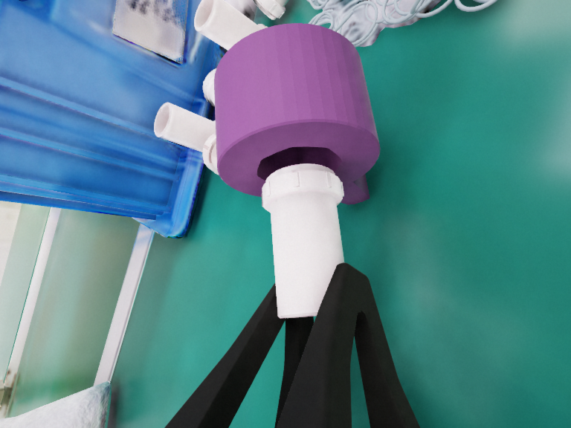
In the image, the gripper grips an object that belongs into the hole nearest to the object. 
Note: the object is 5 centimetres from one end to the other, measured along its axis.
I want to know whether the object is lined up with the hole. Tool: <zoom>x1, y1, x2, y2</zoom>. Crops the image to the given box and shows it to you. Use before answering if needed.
<zoom>190, 150, 420, 380</zoom>
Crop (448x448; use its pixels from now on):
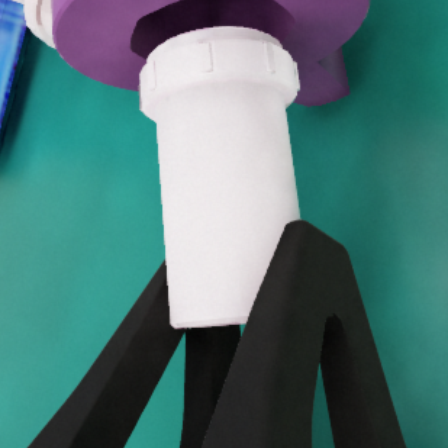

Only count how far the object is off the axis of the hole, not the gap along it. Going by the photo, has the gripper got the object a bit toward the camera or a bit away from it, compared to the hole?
A bit away from the camera, 5.1 mm.

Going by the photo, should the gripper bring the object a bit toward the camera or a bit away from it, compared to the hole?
A bit toward the camera, 5.1 mm.

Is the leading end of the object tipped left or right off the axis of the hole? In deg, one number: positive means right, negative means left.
1.1

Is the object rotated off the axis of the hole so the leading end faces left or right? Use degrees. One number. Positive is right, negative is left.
1.1

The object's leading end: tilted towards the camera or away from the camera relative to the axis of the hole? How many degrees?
0.7 degrees towards
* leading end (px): x=214, y=55
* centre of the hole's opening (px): x=211, y=35
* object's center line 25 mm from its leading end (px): x=227, y=179
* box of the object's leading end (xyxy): [147, 24, 281, 81]
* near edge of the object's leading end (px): x=210, y=25
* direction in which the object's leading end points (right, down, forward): [-0.08, -0.95, 0.31]
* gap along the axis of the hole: 1.9 mm
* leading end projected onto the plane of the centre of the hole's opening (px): x=213, y=47
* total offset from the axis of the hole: 5.1 mm
